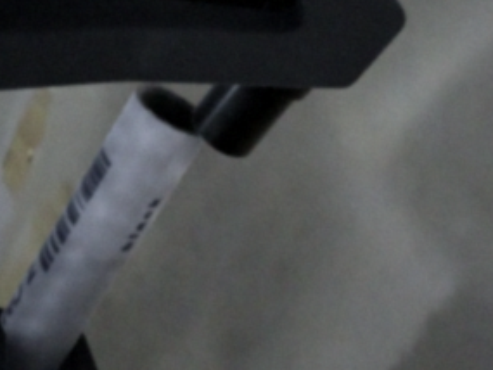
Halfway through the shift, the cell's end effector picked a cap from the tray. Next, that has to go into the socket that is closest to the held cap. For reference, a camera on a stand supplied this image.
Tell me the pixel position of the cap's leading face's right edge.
(250, 154)
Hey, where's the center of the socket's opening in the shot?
(174, 109)
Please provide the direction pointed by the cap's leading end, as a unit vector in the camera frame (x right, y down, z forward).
[-0.56, 0.73, 0.39]
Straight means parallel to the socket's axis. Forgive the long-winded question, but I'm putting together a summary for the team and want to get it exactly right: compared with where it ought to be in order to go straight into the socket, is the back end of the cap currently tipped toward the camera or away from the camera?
Toward
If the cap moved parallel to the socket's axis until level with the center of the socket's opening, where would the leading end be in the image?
(217, 138)
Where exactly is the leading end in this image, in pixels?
(221, 133)
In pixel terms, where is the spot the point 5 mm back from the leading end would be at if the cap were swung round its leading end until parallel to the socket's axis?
(236, 108)
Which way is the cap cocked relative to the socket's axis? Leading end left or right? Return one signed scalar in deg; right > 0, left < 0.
-5
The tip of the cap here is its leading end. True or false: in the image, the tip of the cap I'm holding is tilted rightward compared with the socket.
False
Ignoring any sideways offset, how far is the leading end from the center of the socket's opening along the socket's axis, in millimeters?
1.2 mm
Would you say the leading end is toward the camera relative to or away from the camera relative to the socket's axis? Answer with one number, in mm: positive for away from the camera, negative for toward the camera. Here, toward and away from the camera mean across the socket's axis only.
-0.9
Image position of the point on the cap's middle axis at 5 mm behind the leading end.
(238, 111)
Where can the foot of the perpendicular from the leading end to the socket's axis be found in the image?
(177, 103)
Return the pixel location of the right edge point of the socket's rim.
(205, 128)
